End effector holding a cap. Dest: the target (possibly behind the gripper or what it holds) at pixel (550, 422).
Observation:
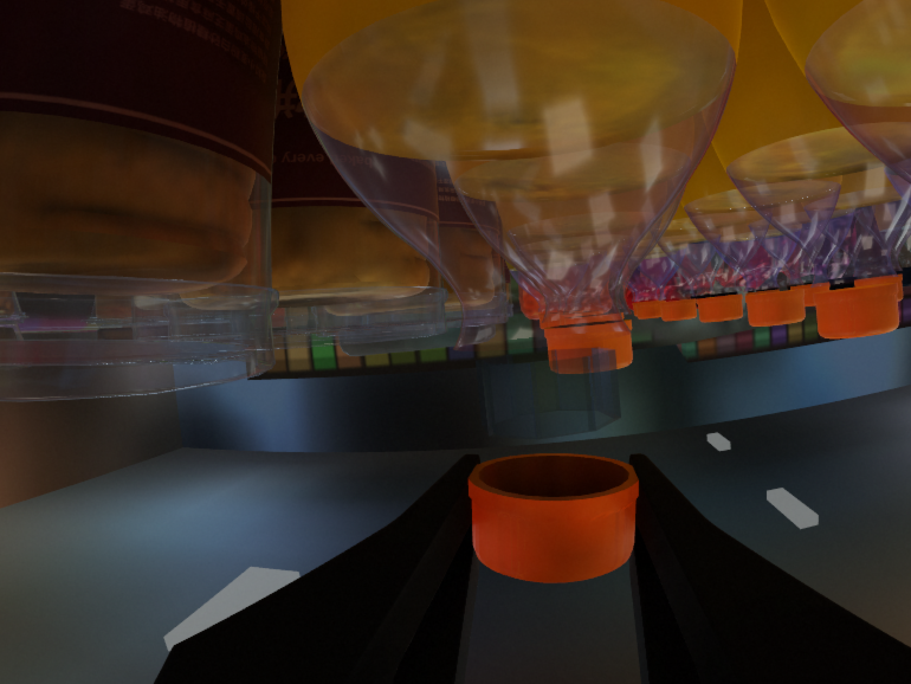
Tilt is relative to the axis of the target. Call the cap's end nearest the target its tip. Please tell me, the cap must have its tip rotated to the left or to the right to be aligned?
To the left.
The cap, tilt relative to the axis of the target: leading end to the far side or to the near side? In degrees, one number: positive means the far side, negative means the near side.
1
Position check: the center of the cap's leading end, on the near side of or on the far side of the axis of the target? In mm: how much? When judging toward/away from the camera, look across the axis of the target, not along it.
2.5 mm to the near side
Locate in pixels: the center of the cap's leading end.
(553, 473)
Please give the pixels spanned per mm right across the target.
5.4
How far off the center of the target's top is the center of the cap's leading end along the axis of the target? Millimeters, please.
9.3 mm
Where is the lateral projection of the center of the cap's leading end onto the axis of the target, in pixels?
(554, 469)
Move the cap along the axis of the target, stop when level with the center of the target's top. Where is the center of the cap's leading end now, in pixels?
(549, 425)
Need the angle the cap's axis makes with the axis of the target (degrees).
5
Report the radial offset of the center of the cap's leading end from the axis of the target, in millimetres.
2.5
